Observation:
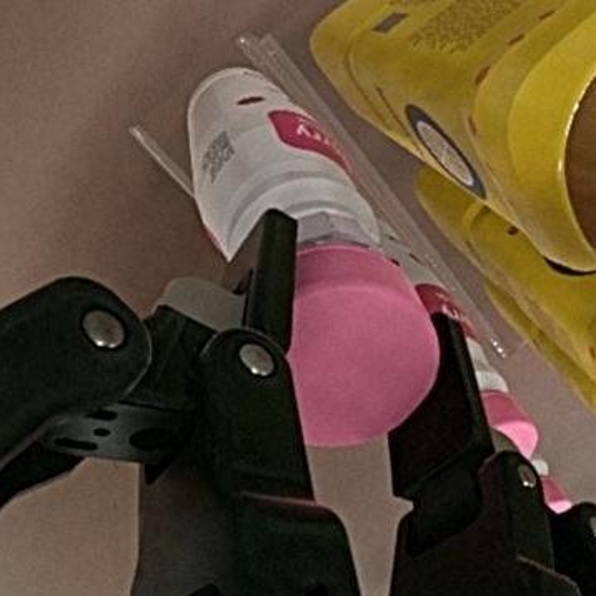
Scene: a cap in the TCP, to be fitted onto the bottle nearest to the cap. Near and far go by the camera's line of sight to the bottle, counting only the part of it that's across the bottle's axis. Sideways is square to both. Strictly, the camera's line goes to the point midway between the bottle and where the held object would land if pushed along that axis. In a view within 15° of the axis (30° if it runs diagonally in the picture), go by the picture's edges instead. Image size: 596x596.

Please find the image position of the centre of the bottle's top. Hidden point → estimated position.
x=329, y=296
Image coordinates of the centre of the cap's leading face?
x=329, y=324
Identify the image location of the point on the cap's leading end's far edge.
x=361, y=388
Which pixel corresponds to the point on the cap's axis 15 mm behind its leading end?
x=338, y=362
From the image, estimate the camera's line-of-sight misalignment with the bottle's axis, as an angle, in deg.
36 deg
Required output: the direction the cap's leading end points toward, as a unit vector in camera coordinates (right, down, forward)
[-0.12, -0.31, 0.94]
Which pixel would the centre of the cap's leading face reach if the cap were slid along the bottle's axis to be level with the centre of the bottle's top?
x=316, y=297
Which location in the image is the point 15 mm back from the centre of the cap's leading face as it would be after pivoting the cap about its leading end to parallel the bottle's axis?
x=350, y=366
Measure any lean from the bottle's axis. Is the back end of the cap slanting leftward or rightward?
It slants leftward.
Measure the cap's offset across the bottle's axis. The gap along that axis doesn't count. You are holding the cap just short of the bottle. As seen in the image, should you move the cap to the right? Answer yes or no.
Yes
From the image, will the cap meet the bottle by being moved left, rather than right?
No
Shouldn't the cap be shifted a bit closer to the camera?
No
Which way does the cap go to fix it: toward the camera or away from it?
Away from the camera, 1 mm.
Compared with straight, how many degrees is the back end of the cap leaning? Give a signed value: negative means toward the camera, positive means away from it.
-8°
